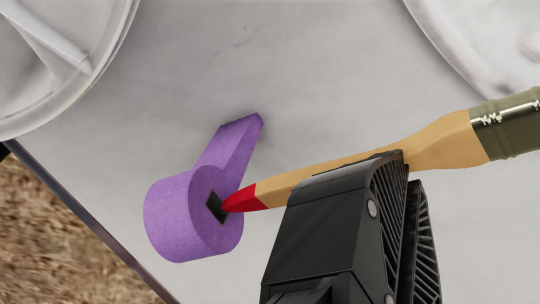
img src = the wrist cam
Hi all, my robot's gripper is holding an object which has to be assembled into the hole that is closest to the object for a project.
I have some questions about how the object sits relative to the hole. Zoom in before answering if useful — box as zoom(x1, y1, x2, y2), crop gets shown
zoom(200, 160, 330, 290)
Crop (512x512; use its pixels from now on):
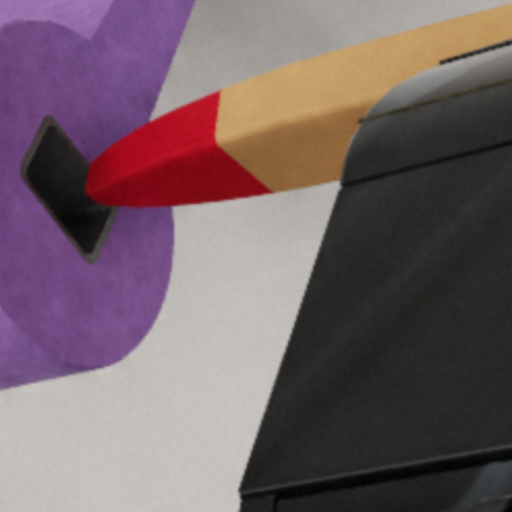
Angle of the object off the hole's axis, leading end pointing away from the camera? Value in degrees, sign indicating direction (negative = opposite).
0
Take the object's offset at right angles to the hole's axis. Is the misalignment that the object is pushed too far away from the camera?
Yes
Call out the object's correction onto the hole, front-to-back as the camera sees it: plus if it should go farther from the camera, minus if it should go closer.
-4 mm
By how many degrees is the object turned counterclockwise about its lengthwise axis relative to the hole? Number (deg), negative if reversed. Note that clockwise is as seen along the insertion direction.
+17
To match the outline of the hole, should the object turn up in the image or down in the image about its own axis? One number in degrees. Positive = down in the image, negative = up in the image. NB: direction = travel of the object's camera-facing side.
-17
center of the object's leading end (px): [95, 183]
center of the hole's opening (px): [70, 189]
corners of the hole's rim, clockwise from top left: [51, 120], [114, 204], [89, 259], [23, 174]
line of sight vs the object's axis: 54°
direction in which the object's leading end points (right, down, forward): [-0.83, 0.27, 0.49]
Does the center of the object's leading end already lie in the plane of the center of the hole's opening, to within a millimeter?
yes
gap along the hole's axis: 0.000 m
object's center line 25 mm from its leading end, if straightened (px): [291, 130]
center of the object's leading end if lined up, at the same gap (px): [72, 189]
